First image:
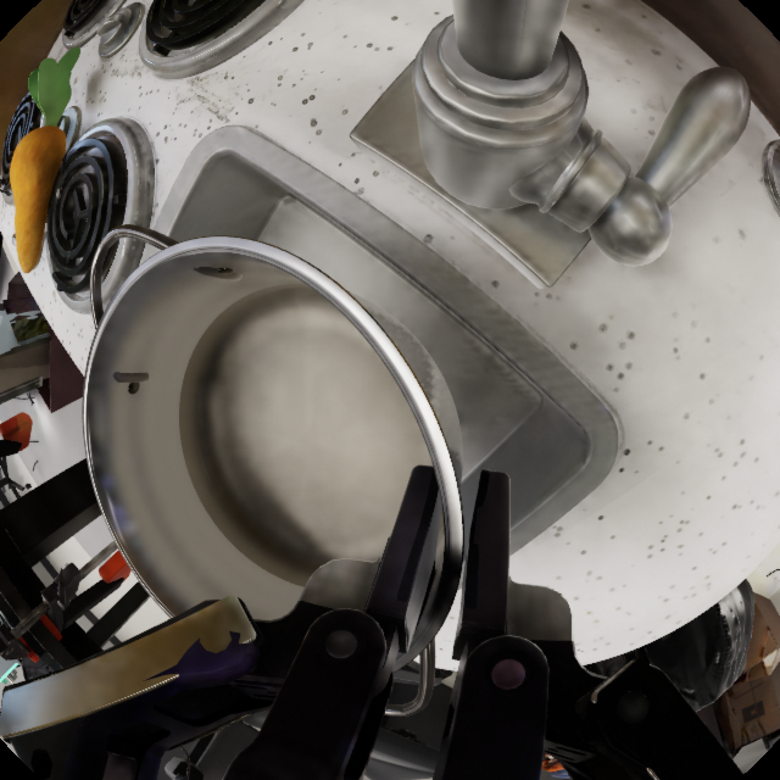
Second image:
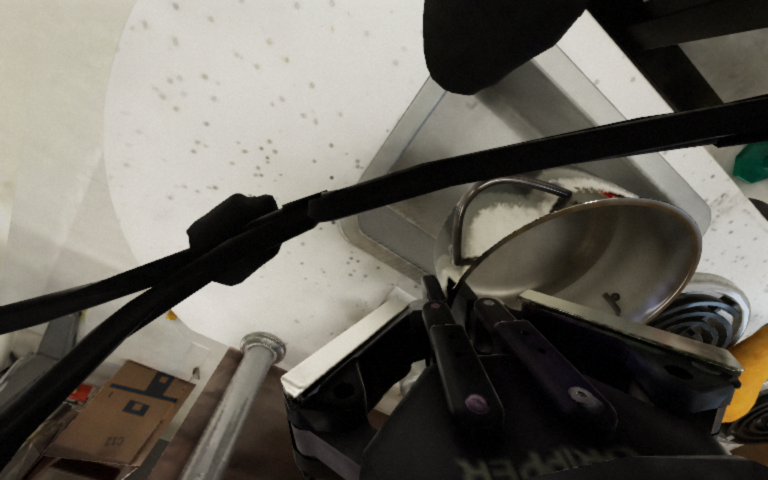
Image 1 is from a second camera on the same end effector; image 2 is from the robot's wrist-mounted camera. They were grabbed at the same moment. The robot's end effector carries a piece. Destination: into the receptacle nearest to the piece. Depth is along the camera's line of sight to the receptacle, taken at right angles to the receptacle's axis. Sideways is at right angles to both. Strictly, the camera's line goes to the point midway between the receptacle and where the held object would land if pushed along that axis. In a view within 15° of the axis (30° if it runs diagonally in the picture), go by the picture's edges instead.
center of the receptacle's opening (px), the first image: [296, 410]
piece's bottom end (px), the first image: [310, 442]
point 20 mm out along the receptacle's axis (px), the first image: [275, 427]
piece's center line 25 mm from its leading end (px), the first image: [274, 461]
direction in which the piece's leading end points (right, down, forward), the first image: [0.29, -0.13, 0.95]
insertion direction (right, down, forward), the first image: [0.23, -0.30, 0.93]
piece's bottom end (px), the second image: [513, 237]
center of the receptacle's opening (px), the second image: [523, 226]
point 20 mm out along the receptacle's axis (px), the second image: [535, 237]
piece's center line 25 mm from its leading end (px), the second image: [530, 260]
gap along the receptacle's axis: 24.0 mm
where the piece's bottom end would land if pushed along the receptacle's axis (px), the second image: [500, 224]
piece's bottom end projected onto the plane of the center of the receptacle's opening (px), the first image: [332, 419]
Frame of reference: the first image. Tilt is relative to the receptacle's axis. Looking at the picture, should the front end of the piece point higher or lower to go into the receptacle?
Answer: higher
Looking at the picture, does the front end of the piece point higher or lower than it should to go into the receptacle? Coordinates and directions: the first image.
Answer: lower
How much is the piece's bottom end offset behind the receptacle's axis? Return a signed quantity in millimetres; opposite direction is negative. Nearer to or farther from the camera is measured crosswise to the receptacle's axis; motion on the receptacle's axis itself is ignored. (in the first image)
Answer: -11.8
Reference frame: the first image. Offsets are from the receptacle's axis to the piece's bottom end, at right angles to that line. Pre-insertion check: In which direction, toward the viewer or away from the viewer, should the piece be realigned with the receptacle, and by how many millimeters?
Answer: Away from the viewer, 11.8 mm
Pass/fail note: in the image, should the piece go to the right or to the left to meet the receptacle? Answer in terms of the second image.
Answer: To the right
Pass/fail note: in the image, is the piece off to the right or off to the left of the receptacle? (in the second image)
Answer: Off to the left
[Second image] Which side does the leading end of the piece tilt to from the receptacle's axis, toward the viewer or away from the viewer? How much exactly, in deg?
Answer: 9° toward
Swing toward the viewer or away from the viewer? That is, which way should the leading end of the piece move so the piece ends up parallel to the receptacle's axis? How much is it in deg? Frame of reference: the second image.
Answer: 9° away
